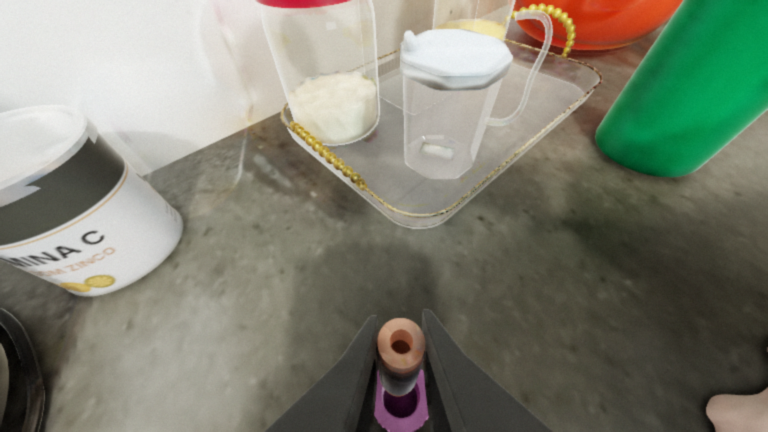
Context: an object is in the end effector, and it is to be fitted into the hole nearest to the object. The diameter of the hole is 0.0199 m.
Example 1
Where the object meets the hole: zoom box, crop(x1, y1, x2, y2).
crop(320, 292, 460, 432)
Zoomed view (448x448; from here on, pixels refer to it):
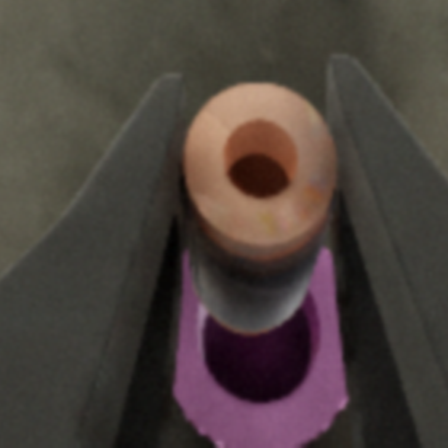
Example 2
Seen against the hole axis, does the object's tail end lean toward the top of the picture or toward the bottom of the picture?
up
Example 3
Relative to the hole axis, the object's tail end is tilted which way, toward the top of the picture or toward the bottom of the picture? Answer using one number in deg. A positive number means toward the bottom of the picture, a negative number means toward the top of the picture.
-3
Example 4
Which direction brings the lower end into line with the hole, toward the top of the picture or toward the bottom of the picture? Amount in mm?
6.2 mm down
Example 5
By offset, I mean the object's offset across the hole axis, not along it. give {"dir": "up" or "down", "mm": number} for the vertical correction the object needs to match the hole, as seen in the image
{"dir": "down", "mm": 6.2}
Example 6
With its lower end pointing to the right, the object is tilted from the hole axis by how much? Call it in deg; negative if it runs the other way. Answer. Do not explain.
-1
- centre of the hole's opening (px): (258, 327)
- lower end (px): (248, 272)
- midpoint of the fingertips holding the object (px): (256, 104)
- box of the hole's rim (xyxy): [197, 257, 319, 403]
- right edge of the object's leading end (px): (301, 272)
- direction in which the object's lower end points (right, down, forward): [0.02, 0.66, 0.75]
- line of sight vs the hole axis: 5°
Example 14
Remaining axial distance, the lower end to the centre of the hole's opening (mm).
Unclear when looking along the axis: about 3 to 21 mm. A side view would settle it.
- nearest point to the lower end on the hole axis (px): (259, 319)
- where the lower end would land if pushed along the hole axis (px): (248, 282)
